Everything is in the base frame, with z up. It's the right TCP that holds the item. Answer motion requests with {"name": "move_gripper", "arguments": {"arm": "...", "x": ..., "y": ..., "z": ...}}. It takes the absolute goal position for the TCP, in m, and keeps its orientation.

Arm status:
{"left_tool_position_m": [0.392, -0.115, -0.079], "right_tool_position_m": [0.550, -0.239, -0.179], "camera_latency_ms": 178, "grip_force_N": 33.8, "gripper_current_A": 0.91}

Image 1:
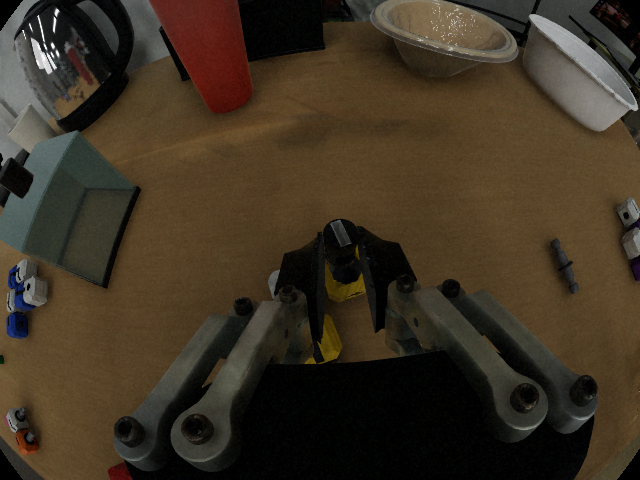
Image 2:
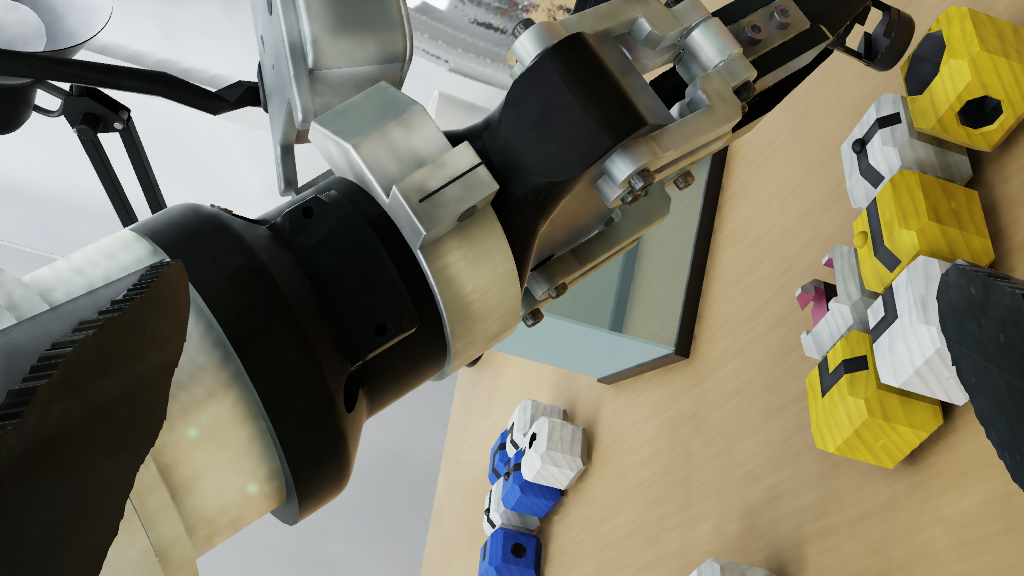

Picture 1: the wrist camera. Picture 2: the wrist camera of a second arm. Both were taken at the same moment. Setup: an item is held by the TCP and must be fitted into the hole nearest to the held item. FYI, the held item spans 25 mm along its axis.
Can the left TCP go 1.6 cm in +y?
{"name": "move_gripper", "arguments": {"arm": "left", "x": 0.392, "y": -0.099, "z": -0.079}}
